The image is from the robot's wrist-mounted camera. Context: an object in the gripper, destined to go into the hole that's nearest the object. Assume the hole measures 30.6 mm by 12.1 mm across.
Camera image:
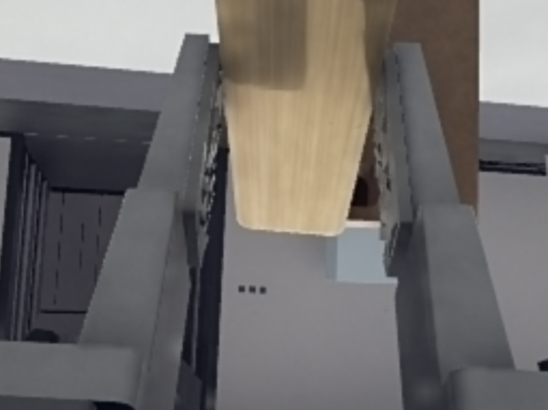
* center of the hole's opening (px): (326, 183)
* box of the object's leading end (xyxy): [237, 197, 344, 237]
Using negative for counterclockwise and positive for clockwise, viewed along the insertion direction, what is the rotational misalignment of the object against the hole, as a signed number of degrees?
+2.1°
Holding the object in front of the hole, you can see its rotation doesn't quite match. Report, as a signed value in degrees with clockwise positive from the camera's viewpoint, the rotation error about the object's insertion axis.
+2.1 degrees
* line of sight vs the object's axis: 23.5 deg
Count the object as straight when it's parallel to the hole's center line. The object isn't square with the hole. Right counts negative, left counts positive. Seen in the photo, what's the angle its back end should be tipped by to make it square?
1.9°
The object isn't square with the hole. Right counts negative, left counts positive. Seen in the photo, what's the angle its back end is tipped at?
-1.9°
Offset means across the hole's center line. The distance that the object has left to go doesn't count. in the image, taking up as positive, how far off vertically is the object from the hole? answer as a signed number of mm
-9 mm
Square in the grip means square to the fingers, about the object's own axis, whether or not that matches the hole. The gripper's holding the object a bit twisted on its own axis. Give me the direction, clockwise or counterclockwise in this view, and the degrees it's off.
Clockwise, 2.5°
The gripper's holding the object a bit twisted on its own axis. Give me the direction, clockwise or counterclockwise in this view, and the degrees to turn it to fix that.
Counterclockwise, 2.5°
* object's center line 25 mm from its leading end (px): (293, 174)
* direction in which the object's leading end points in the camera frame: [0.01, 0.49, 0.87]
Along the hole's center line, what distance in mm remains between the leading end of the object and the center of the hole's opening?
Can't tell exactly when looking along the axis: about 0 to 21 mm. A look from the side would settle it.
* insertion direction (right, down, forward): [0.04, 0.14, 0.99]
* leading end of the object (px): (291, 216)
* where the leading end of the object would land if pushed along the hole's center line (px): (291, 217)
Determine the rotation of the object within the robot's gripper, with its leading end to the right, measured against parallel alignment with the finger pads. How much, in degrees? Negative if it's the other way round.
0.2
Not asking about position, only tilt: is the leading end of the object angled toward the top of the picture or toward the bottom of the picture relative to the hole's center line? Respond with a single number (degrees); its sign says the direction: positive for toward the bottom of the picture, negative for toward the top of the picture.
21.4
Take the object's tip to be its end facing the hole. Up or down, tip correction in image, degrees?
Up 21.4°
